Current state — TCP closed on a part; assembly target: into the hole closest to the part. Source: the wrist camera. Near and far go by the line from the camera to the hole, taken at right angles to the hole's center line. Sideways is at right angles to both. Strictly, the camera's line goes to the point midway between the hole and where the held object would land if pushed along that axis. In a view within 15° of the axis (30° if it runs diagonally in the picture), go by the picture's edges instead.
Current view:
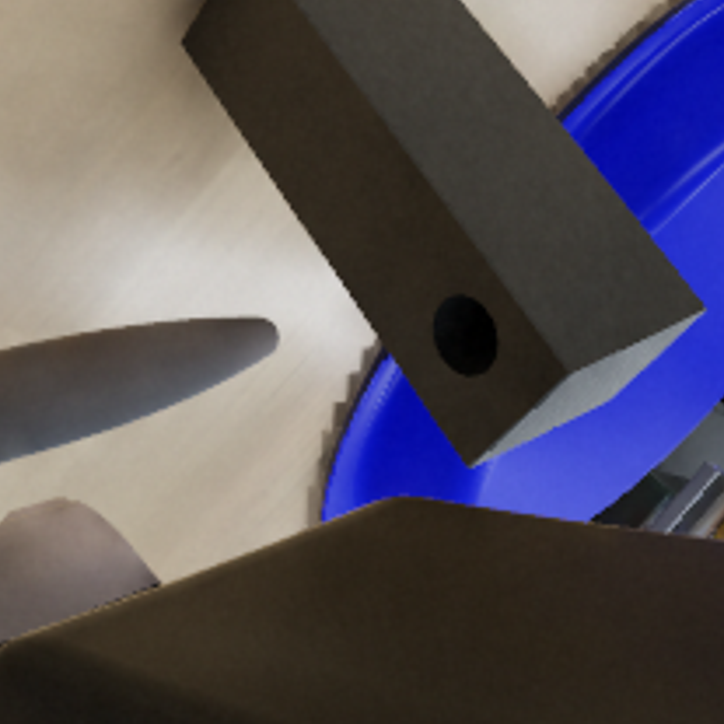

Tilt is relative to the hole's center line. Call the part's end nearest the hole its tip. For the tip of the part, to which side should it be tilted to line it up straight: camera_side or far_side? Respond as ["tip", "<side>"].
["tip", "camera_side"]

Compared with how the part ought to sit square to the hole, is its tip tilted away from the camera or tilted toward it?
Away from the camera

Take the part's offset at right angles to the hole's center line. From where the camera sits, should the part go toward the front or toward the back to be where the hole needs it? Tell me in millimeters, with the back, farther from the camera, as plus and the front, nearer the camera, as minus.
-7.4 mm

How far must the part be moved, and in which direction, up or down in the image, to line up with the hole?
7.2 mm down

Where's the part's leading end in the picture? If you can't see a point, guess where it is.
(267, 335)

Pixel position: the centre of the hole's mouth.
(464, 335)

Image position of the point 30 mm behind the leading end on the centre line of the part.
(67, 391)

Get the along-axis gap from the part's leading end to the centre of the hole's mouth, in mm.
22.3 mm

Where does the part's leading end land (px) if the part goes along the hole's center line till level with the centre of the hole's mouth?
(403, 293)
